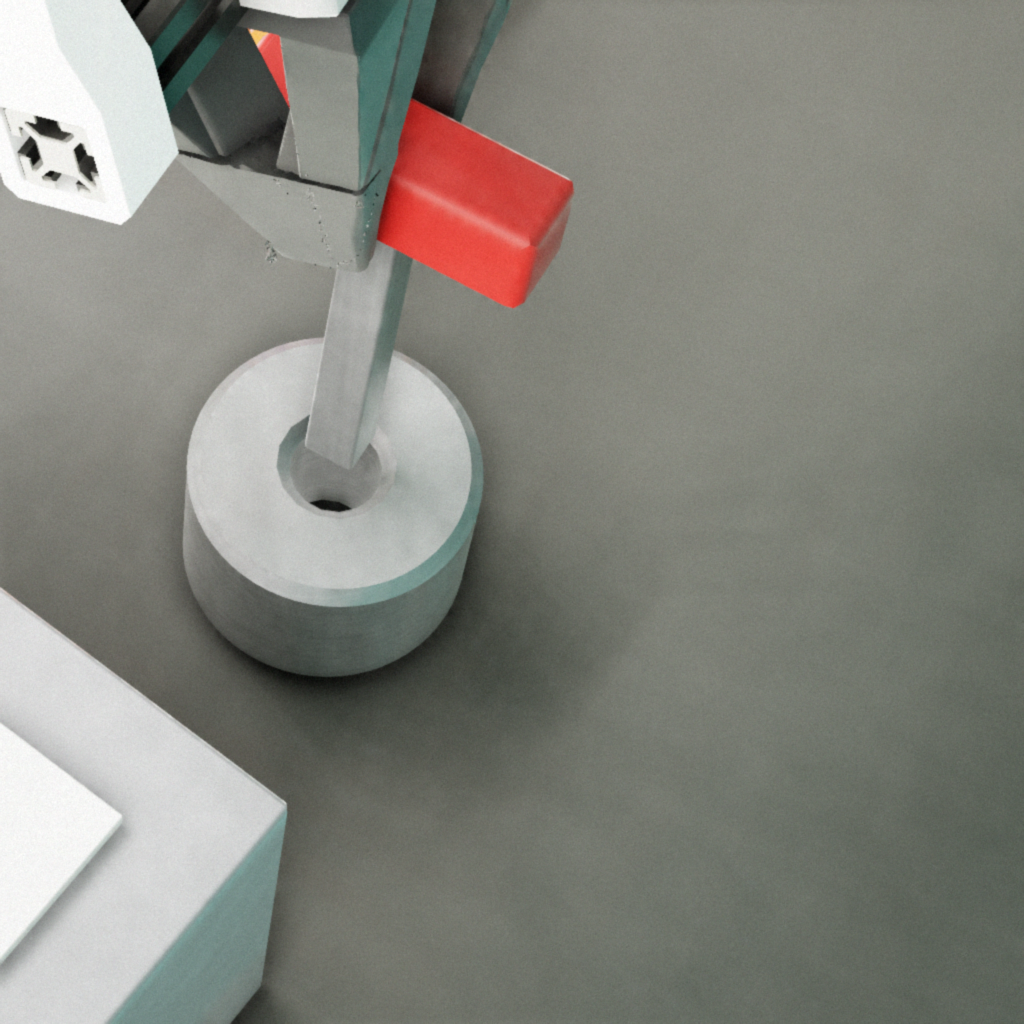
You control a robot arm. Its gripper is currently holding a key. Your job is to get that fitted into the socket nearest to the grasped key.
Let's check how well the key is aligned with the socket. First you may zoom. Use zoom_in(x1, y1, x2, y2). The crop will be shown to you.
zoom_in(190, 270, 460, 540)
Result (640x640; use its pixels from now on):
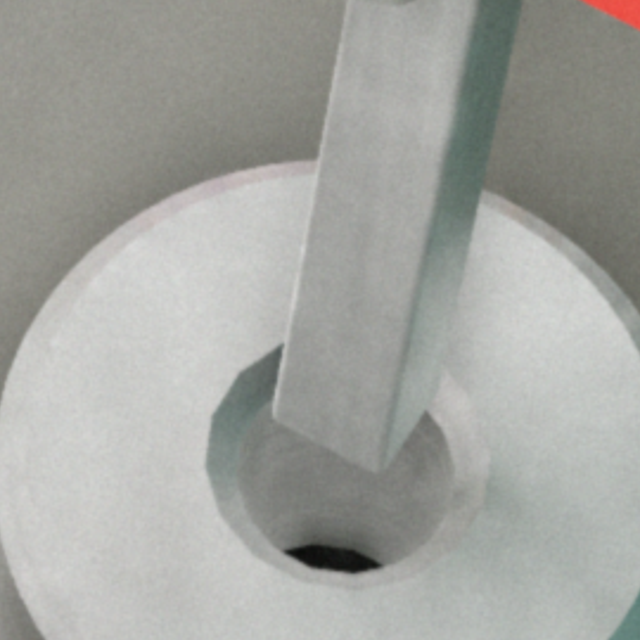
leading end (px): (354, 405)
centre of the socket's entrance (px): (347, 459)
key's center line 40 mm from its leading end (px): (428, 33)
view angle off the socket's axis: 25 deg
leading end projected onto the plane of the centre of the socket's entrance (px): (349, 437)
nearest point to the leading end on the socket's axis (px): (352, 428)
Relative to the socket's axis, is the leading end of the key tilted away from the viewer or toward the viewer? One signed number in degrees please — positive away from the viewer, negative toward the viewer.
-8
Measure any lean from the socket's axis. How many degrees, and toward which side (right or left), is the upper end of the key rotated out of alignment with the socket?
2° to the right
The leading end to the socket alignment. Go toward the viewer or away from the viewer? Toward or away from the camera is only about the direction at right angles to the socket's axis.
toward
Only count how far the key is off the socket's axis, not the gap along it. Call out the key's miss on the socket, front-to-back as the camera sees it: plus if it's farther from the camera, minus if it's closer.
+1.6 mm
